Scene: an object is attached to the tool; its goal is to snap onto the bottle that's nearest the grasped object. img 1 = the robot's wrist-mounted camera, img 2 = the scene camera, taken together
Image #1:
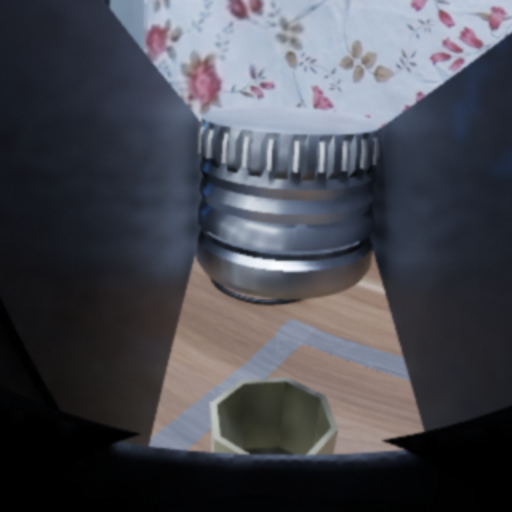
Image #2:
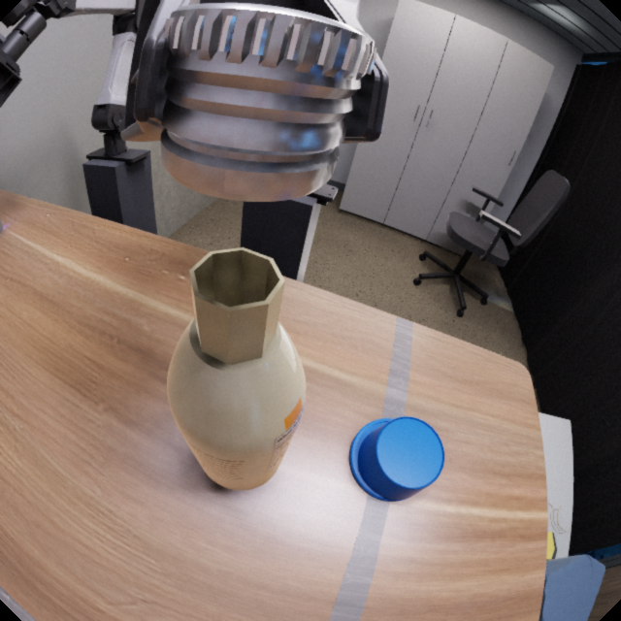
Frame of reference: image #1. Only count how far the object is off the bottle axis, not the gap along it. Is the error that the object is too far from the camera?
Yes
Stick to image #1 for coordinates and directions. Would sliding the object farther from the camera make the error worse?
Yes
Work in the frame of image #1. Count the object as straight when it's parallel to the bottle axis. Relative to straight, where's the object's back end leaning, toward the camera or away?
It's leaning away from the camera.
